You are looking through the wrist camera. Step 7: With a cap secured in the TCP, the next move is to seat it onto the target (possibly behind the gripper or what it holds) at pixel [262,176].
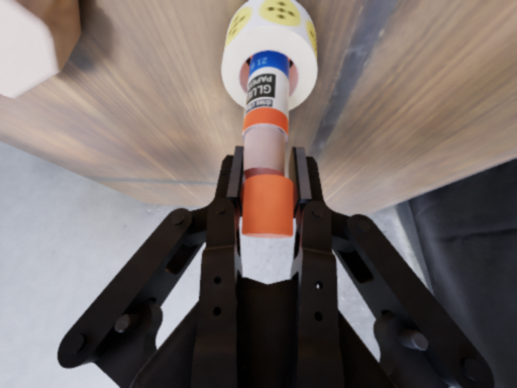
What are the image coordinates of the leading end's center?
(268, 184)
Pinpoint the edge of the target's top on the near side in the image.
(262, 167)
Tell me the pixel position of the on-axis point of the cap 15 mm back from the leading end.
(267, 210)
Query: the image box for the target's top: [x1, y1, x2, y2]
[241, 167, 284, 184]
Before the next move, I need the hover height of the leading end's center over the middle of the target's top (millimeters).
3.1
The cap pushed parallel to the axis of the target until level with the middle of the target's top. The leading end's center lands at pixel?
(268, 179)
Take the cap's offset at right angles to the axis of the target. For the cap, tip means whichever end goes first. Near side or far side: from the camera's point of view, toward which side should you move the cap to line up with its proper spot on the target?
Near side
